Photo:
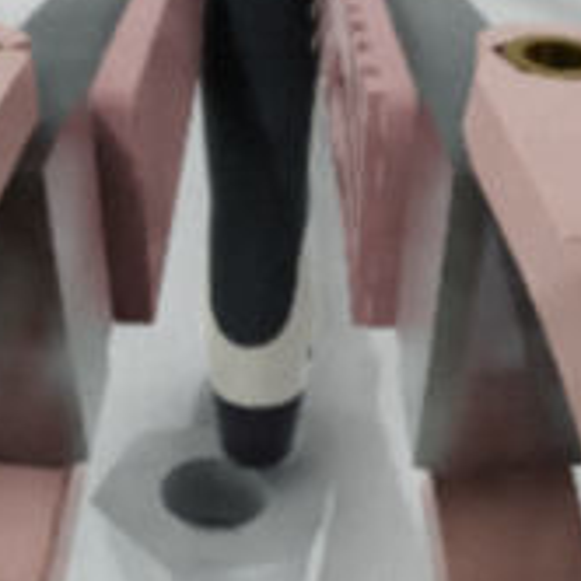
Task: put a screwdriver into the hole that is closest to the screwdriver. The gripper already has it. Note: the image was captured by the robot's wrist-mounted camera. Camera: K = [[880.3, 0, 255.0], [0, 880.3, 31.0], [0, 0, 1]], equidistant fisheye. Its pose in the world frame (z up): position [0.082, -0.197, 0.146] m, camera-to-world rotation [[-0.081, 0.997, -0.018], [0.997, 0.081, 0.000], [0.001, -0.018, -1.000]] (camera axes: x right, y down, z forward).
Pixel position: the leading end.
(257, 455)
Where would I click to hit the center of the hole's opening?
(214, 492)
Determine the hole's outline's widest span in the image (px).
109 px
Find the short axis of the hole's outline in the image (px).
72 px
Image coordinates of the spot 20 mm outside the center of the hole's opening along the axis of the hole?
(223, 383)
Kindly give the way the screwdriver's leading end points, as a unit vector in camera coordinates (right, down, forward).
[-0.01, 0.97, 0.23]
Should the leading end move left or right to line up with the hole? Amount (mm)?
left, 5.8 mm
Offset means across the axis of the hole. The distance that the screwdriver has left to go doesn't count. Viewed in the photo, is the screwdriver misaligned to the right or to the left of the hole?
Right
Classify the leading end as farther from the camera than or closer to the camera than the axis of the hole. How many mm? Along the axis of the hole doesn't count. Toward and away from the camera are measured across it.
farther, 8.2 mm
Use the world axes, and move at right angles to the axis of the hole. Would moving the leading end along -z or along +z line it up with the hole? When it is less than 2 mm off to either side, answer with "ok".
+z
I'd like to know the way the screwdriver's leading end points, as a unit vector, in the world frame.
[0.97, 0.07, -0.25]
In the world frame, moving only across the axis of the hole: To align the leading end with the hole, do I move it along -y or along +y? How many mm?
-y, 6.0 mm
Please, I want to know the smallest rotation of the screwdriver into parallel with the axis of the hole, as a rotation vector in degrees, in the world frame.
[-1, -1, -4]
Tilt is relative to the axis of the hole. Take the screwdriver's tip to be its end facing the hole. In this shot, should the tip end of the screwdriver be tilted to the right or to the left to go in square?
It should be tilted to the left.
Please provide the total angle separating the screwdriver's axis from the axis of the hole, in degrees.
4 degrees
